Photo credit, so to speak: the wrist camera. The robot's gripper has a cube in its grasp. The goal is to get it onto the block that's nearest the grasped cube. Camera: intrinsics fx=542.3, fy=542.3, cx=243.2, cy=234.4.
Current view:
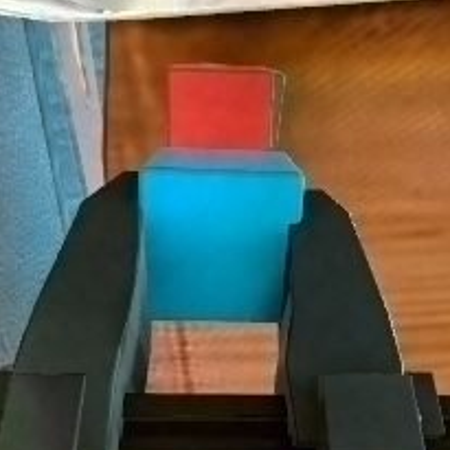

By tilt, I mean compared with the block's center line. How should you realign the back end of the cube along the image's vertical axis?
Tilt it down
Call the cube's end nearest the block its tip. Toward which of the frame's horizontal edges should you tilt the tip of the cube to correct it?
Toward the top edge
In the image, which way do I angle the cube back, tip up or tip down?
Tip up
